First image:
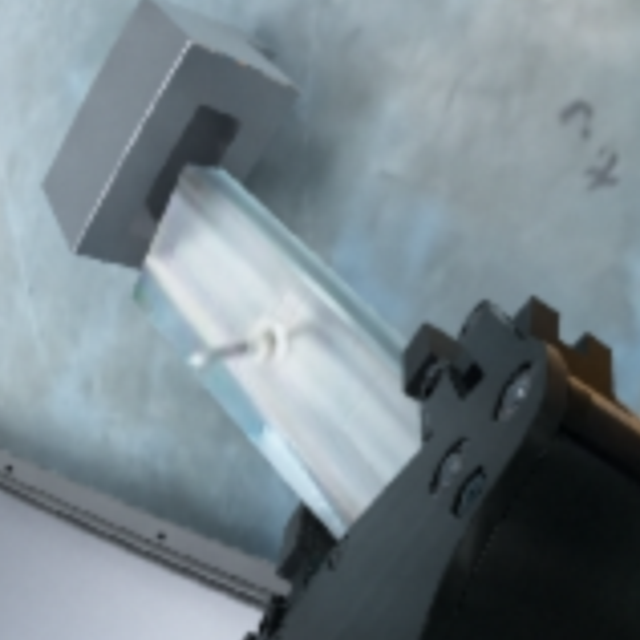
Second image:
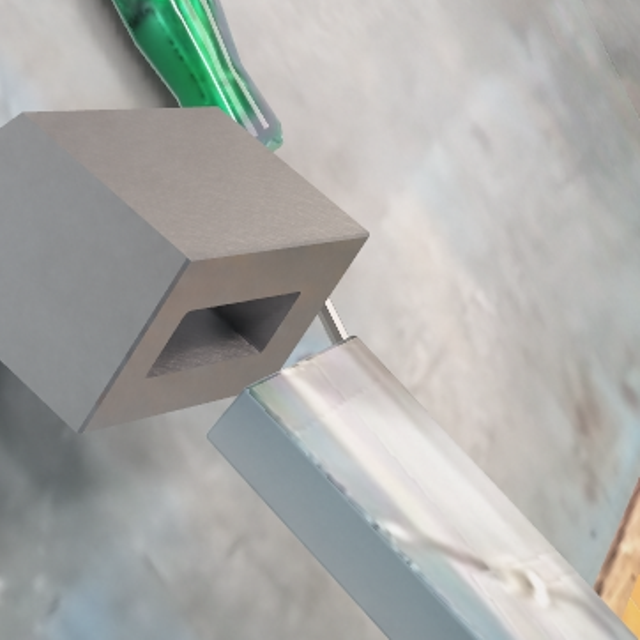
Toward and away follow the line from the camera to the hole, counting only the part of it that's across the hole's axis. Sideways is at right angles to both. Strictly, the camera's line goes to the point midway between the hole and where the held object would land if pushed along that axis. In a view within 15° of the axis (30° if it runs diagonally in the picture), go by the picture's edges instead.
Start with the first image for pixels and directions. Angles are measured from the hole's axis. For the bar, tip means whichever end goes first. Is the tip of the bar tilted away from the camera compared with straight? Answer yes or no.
no
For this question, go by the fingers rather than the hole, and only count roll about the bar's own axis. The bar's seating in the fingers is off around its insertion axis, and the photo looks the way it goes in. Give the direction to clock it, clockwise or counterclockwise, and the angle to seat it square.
clockwise, 5.8°
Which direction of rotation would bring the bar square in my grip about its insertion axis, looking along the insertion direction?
Clockwise
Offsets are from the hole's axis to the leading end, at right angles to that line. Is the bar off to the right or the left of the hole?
It's off to the left.
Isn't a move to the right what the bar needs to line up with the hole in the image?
Yes
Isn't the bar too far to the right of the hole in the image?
No
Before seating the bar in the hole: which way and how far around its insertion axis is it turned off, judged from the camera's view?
counterclockwise 5.6°
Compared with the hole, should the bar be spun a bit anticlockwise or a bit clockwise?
clockwise
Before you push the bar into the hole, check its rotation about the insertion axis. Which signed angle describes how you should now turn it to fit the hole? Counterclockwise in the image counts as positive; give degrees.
-5.6°
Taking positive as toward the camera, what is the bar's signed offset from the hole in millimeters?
-1.0 mm
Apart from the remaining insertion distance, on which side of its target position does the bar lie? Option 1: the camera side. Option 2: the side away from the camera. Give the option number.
2
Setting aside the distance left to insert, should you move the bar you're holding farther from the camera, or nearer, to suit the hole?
Nearer
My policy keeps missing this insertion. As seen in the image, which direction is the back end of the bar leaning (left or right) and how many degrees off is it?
Right, 6.6 degrees
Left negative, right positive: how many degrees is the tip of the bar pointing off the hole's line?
-6.6°
